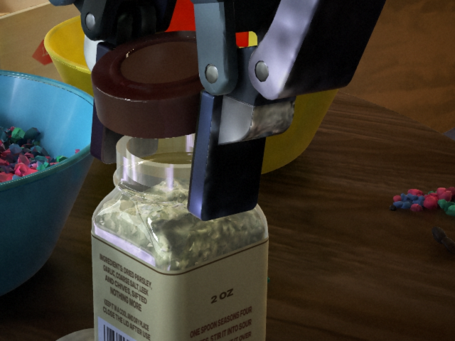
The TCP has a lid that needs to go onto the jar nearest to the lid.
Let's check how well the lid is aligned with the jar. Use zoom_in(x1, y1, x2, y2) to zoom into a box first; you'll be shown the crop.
zoom_in(50, 0, 330, 280)
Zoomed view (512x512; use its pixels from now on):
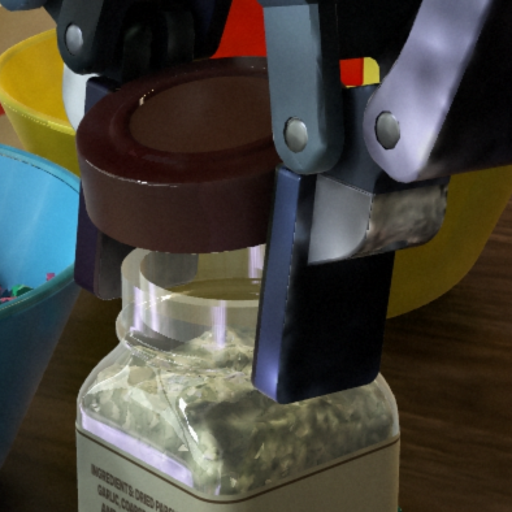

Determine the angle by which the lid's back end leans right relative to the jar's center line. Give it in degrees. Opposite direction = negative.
-8

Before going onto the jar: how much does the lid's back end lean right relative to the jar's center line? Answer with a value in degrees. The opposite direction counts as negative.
-8

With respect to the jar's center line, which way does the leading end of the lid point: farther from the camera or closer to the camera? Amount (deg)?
farther, 10 degrees

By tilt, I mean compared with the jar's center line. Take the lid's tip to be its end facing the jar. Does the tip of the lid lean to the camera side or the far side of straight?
It leans to the far side, by 10°.
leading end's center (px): [224, 183]
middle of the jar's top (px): [237, 265]
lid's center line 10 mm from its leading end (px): [215, 128]
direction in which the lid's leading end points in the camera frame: [0.12, 0.84, 0.52]
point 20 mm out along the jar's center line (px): [237, 147]
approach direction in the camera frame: [-0.01, 0.93, 0.36]
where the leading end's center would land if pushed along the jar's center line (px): [224, 265]
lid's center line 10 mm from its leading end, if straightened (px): [223, 123]
